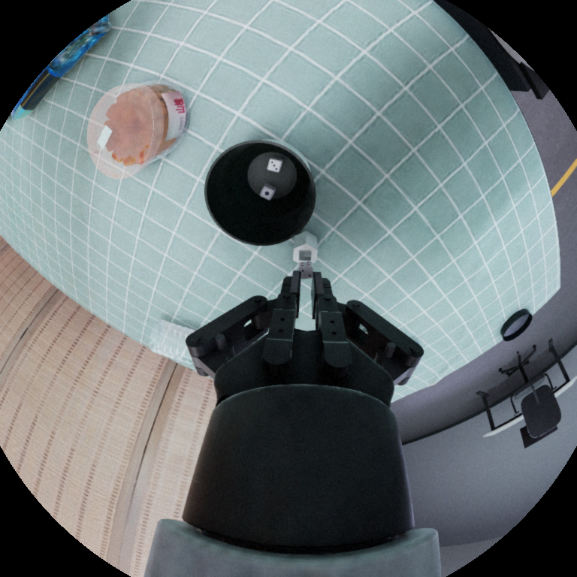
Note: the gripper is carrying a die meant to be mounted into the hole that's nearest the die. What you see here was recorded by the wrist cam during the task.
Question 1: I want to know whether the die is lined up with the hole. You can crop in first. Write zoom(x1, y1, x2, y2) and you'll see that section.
zoom(260, 200, 360, 300)
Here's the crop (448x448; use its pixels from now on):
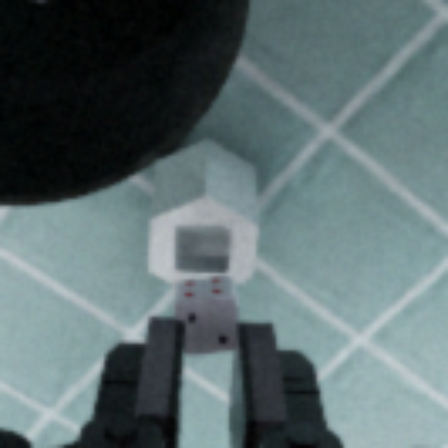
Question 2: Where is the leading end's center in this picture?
[207, 301]
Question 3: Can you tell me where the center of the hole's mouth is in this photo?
[202, 249]
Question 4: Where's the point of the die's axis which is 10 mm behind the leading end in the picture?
[207, 325]
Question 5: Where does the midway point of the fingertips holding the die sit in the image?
[207, 383]
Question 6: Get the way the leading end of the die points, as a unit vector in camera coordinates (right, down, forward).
[0.07, -0.51, 0.86]
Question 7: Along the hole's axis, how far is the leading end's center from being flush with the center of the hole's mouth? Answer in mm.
28.6 mm
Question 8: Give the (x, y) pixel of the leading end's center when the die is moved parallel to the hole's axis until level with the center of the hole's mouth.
[209, 224]
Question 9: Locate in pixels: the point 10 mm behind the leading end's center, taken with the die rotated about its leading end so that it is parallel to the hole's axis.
[206, 333]
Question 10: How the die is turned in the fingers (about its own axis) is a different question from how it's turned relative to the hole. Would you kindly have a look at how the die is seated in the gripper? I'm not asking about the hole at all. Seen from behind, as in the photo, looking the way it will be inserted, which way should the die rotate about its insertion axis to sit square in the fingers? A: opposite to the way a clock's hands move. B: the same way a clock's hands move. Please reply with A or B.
B
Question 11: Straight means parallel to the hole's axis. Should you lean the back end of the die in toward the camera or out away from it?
away
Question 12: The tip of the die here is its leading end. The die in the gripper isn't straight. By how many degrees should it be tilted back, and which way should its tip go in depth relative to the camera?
9°, tip toward the camera
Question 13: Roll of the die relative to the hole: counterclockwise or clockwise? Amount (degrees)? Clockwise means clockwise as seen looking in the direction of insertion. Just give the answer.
12 deg counterclockwise
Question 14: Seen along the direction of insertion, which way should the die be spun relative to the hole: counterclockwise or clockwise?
It should be spun clockwise.
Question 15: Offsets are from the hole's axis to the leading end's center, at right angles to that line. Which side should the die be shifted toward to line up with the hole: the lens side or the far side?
the far side
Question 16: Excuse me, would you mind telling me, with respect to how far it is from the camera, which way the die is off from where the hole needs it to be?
Too near the camera
